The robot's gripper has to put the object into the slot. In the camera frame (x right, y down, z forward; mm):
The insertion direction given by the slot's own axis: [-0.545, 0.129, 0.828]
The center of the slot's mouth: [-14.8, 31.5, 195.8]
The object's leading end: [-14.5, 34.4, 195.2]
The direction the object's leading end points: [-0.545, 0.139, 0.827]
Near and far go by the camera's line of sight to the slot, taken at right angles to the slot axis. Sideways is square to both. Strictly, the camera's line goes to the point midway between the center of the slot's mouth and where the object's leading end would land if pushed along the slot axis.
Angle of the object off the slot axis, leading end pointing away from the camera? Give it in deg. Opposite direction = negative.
0
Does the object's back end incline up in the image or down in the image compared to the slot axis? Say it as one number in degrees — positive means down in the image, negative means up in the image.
-1
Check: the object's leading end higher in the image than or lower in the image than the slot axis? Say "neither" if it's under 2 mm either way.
Lower
